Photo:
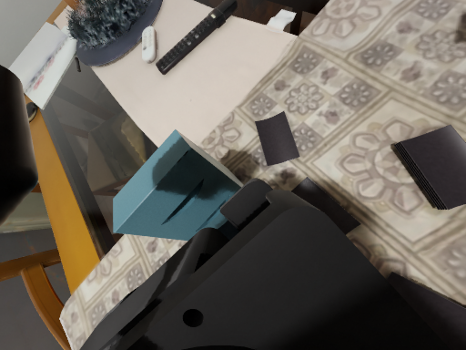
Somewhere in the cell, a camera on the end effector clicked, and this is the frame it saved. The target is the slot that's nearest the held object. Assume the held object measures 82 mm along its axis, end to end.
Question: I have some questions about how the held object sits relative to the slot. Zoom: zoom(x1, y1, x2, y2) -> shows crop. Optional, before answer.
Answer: zoom(170, 160, 270, 260)
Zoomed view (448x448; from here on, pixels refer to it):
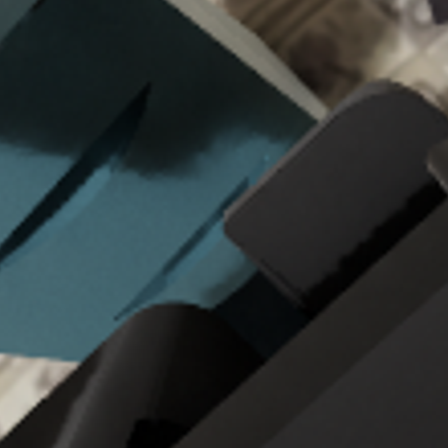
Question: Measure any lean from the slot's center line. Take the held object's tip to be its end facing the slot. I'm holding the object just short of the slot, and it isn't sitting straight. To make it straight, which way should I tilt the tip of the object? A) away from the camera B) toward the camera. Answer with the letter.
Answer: B
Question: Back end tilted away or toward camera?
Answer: toward
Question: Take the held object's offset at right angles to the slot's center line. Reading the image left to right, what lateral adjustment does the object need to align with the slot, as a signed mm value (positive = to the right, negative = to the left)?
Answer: -8 mm
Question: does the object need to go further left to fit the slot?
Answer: yes
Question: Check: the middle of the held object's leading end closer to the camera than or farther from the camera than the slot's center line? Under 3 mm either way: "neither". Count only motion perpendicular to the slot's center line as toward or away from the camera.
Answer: neither
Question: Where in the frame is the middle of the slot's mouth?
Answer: [201, 242]
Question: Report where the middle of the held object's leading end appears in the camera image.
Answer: [256, 259]
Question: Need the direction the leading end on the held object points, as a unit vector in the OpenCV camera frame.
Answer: [-0.45, -0.46, 0.76]
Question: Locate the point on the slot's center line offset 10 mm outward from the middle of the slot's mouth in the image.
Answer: [222, 273]
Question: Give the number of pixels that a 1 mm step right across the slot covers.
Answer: 4.3
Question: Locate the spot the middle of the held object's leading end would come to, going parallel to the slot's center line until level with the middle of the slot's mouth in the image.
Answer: [227, 219]
